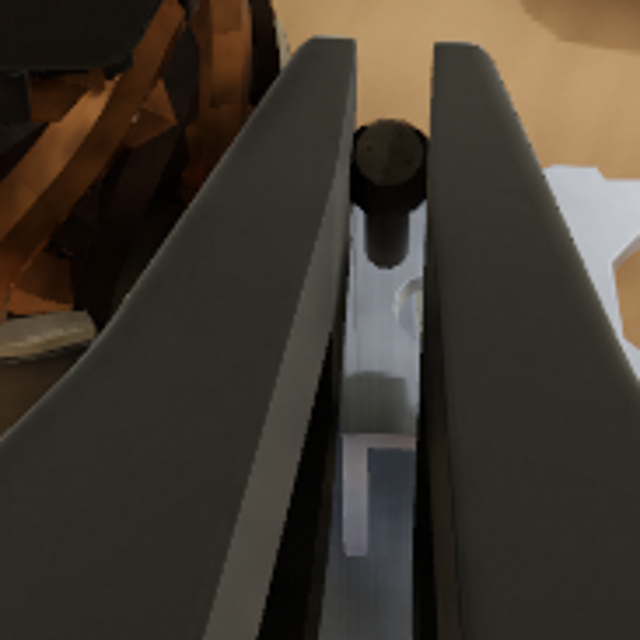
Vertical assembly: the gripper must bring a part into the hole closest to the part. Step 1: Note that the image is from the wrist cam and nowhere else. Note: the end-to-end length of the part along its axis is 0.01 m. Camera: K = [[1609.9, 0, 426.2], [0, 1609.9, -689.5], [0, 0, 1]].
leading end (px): [386, 251]
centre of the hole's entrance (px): [429, 307]
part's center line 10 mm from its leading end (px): [388, 151]
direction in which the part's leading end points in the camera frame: [-0.02, 0.87, 0.50]
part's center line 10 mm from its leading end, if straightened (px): [386, 138]
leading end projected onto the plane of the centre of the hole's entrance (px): [387, 331]
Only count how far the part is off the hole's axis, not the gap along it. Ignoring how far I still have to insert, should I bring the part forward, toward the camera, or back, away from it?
I should bring it back.
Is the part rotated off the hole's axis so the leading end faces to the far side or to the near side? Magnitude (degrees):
far side, 5°
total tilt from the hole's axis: 5°
